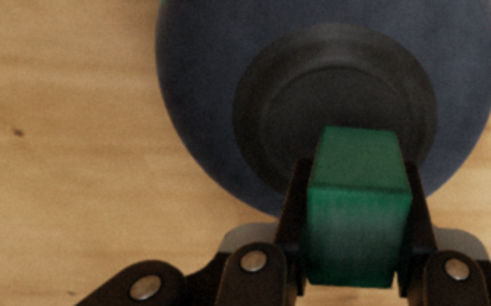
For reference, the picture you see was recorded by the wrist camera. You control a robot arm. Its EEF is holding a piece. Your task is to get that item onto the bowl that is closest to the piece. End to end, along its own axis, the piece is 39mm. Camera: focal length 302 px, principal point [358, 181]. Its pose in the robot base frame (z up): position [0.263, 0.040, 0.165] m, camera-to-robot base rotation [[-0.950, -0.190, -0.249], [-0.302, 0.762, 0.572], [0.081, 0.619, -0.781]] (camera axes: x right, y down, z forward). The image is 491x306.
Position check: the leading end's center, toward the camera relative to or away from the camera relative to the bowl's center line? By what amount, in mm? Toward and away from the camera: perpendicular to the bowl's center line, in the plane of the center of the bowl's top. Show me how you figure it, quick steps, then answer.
Leading end at [355, 171], bowl at [338, 137]
Gap along the axis ≈ 12.1 mm
Pushed straight on, it lands at [352, 153]
Its miss has a component of 17.0 px away from the camera
Scale that way ≈ 2.15 px/mm
Offset = 17.0 / 2.15 = 7.9 mm
Final answer: 7.9 mm away
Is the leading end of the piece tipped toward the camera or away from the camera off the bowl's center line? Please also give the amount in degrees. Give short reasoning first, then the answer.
If it were straight, the piece would be seen about 37° from end-on
It's seen about 31° from end-on
Its rear end leans 37 - 31 = 6° toward the camera, so its leading end points away from the camera
Final answer: 6° away
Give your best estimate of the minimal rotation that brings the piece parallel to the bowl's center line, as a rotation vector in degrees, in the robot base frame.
[-4, -6, 0]
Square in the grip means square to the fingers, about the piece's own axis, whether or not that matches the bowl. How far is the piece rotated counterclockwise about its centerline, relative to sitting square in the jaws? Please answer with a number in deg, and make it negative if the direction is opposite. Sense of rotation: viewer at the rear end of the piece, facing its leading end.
-2
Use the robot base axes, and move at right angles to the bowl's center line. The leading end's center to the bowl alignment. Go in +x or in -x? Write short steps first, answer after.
Move right ≈ -5.2 mm, along [-0.93, -0.36, 0.00]
Move away from the camera ≈ -7.9 mm, along [-0.36, 0.93, 0.00]
x: -5.2 × -0.93 + -7.9 × -0.36 = 7.7 mm
Final answer: +x
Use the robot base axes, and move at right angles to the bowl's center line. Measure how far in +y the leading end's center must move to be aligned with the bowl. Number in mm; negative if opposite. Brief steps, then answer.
Move right ≈ -5.2 mm, along [-0.93, -0.36, 0.00]
Move away from the camera ≈ -7.9 mm, along [-0.36, 0.93, 0.00]
y: -5.2 × -0.36 + -7.9 × 0.93 = -5.5 mm
Final answer: -5.5
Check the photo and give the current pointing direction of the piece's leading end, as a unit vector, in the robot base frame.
[-0.10, 0.07, -0.99]
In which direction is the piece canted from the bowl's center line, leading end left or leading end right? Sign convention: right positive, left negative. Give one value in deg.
4
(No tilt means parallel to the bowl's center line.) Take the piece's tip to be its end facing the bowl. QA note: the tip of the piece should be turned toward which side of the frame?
Left
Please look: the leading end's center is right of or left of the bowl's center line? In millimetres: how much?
5.2 mm right
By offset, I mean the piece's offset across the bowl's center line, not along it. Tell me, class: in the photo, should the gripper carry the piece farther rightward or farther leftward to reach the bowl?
It should carry it farther leftward.
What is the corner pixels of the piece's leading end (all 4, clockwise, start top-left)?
[322, 123], [396, 129], [382, 210], [320, 206]
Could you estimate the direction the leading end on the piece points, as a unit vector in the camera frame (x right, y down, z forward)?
[-0.01, -0.54, 0.84]
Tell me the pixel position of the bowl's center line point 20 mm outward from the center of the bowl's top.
[340, 167]
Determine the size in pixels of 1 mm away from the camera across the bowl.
2.2
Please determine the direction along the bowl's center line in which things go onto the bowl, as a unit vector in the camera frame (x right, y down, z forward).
[-0.08, -0.62, 0.78]
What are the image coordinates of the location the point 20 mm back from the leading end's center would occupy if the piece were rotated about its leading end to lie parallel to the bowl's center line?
[359, 207]
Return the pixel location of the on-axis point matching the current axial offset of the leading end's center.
[339, 154]
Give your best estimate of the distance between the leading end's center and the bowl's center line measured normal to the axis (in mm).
9.5
